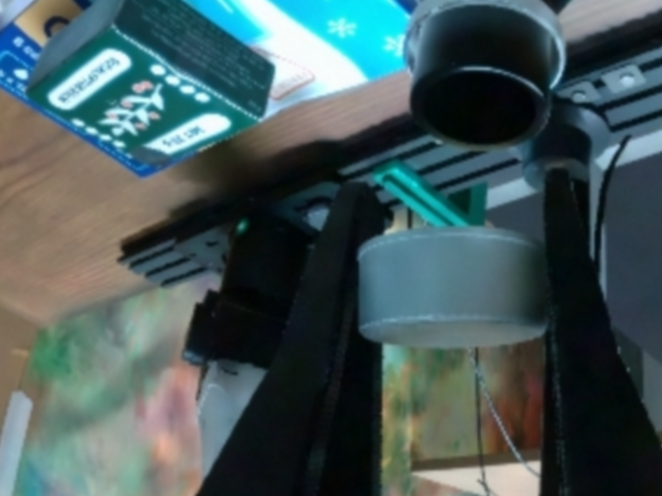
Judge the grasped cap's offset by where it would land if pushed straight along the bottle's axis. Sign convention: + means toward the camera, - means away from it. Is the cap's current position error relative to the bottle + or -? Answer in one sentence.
The error is -.
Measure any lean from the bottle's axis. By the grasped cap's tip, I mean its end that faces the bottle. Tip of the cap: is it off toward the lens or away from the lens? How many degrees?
Toward the lens, 13.4°
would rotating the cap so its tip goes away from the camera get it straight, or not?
yes
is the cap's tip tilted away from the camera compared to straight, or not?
no
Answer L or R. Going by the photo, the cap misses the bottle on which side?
L
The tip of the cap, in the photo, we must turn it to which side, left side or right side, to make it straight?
right
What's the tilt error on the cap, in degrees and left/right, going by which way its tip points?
5.8° left
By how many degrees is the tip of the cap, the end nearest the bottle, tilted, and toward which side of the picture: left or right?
5.8° to the left
